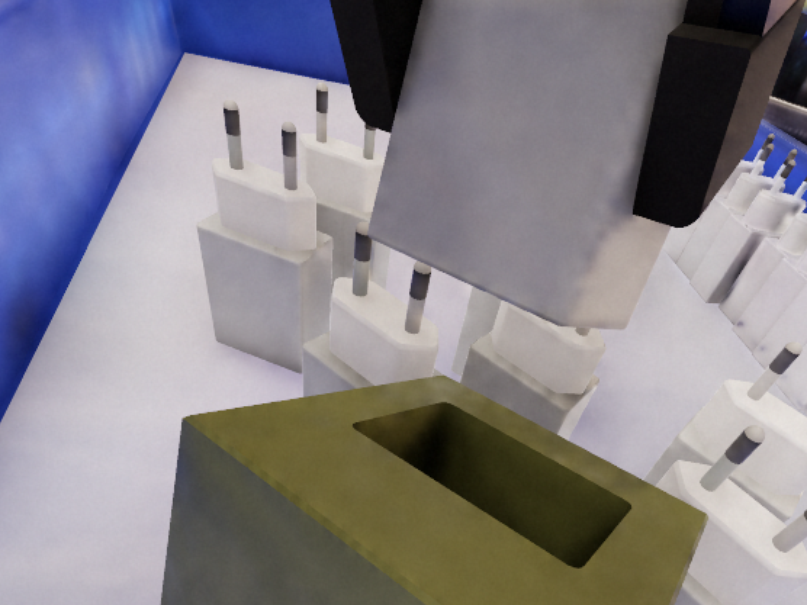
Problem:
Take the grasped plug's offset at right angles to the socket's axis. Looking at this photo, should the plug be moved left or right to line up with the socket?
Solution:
It should be moved right.
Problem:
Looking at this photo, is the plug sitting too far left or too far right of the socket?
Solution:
It's sitting too far left.
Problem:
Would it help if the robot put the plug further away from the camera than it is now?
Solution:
No
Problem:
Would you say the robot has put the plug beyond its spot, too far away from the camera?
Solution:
Yes
